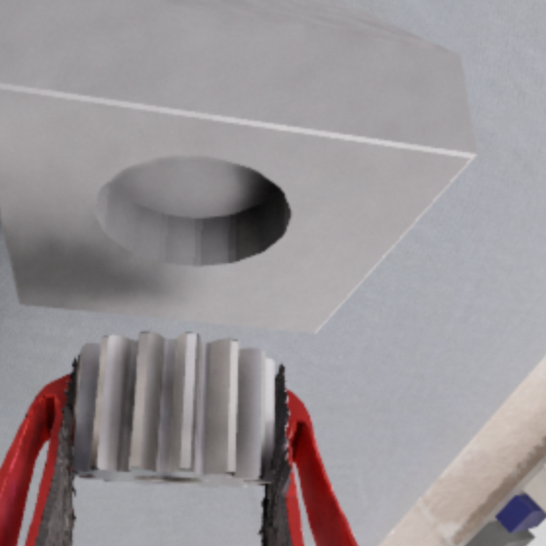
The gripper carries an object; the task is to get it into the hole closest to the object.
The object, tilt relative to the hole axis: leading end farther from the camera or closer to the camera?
closer
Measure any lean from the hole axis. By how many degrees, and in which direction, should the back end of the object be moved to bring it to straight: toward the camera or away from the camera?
5.2°, toward the camera
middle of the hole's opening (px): (193, 218)
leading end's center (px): (176, 360)
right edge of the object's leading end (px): (273, 365)
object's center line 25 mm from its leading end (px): (170, 477)
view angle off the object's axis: 75.1°
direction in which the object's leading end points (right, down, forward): [0.04, -0.95, 0.30]
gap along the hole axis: 34.7 mm
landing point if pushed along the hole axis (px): (183, 224)
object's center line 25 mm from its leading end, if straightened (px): (171, 475)
